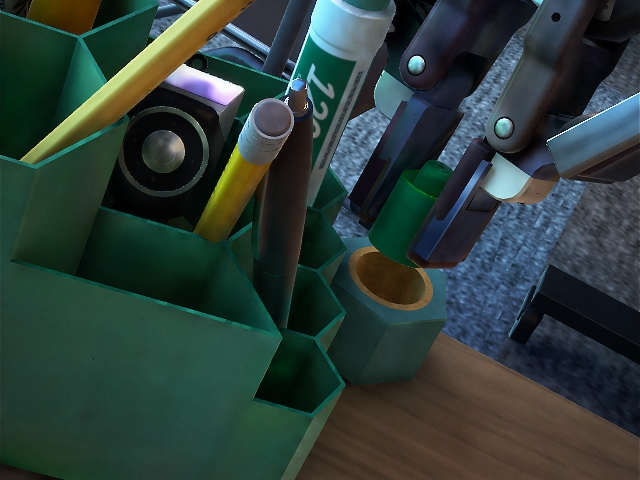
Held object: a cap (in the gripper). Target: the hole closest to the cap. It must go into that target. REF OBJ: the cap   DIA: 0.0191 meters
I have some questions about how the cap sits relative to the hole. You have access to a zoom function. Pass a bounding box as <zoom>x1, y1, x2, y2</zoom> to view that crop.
<zoom>290, 120, 490, 320</zoom>
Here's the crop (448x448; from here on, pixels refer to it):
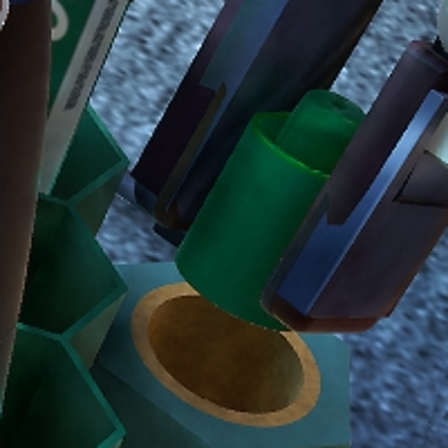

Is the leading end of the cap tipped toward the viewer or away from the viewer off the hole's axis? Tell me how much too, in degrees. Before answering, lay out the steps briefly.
If it were straight, the cap would be seen about 55° from end-on
It's seen about 68° from end-on
Its rear end leans 68 - 55 = 13° away from the viewer, so its leading end points toward the viewer
=> Toward, 13°

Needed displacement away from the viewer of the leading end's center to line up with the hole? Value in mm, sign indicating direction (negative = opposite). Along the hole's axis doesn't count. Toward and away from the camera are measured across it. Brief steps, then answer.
Leading end at (244, 289), hole at (226, 353)
Gap along the axis ≈ 11.4 mm
Pushed straight in, it lands at (210, 355)
Its miss has a component of 9.1 px toward the viewer
Scale that way ≈ 4.73 px/mm
Offset = 9.1 / 4.73 = 1.9 mm
=> 1.9
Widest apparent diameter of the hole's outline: 168 px
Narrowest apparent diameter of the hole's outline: 100 px
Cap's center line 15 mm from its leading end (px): (296, 187)
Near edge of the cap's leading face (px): (230, 315)
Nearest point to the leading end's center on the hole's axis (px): (261, 287)
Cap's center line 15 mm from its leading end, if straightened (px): (291, 199)
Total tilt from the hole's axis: 13°
